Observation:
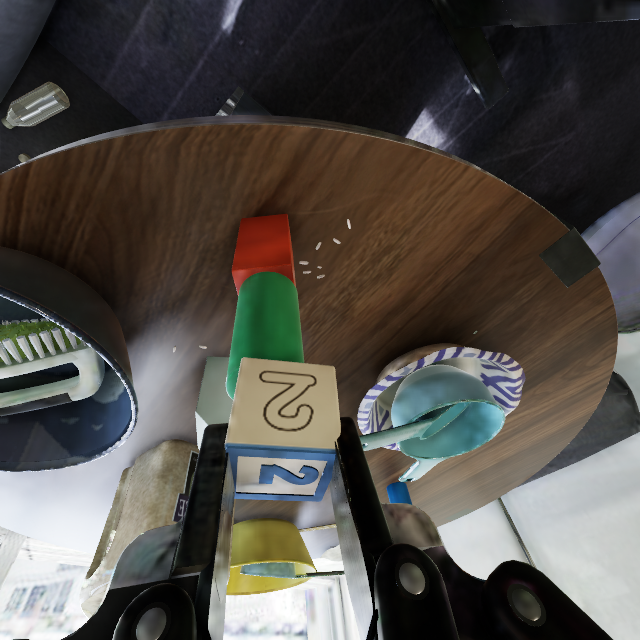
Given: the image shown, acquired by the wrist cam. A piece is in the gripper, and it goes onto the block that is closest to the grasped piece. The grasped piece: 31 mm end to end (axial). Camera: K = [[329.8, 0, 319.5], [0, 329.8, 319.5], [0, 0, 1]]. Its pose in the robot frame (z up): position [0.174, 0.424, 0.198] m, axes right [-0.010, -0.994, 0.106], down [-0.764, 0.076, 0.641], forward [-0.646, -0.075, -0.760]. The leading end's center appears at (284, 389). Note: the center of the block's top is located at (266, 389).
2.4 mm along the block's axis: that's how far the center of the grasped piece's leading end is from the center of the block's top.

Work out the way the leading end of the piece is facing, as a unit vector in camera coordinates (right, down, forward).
[-0.04, -0.64, 0.77]

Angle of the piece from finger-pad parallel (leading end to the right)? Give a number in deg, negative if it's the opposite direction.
+5

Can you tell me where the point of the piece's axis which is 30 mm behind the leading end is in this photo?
(279, 474)

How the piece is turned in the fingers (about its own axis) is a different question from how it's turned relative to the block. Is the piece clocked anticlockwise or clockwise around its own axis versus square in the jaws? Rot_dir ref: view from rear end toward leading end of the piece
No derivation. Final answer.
Clockwise

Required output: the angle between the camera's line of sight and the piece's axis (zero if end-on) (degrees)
52 degrees

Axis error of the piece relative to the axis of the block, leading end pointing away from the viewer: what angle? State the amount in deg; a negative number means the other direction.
0

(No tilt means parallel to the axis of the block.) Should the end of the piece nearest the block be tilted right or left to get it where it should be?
left

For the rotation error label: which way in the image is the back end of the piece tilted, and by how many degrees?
Left, 4°

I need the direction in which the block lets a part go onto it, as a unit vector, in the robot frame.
[0.00, 0.00, -1.00]

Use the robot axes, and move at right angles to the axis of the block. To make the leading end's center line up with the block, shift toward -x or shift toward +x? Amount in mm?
-x, 2.0 mm

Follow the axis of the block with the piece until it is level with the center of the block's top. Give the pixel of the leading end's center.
(283, 384)

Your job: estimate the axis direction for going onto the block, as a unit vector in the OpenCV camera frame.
[-0.11, -0.64, 0.76]

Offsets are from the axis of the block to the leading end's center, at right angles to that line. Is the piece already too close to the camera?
Yes

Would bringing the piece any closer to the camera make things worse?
Yes

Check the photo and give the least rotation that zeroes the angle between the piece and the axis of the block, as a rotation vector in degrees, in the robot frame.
[4, 0, 0]

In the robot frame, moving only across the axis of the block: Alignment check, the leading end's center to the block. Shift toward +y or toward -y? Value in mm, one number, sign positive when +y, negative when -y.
+6.4

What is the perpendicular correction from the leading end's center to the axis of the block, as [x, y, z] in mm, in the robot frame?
[-2.0, 6.4, 0.0]

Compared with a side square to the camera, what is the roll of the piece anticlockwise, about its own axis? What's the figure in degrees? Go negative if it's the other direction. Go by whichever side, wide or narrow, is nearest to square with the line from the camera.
-5
